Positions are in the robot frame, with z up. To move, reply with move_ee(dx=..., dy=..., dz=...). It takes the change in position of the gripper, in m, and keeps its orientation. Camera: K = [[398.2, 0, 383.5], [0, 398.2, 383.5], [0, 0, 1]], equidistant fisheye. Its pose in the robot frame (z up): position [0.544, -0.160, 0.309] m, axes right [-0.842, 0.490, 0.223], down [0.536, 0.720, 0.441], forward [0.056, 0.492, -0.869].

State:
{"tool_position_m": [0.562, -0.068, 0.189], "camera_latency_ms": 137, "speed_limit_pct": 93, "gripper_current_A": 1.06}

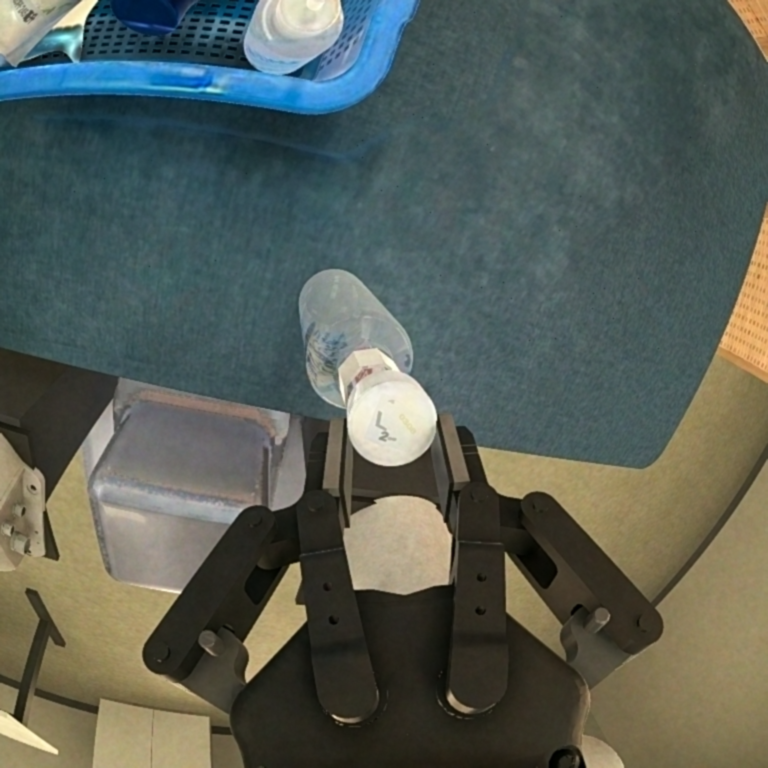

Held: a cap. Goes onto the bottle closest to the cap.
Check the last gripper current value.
1.06 A
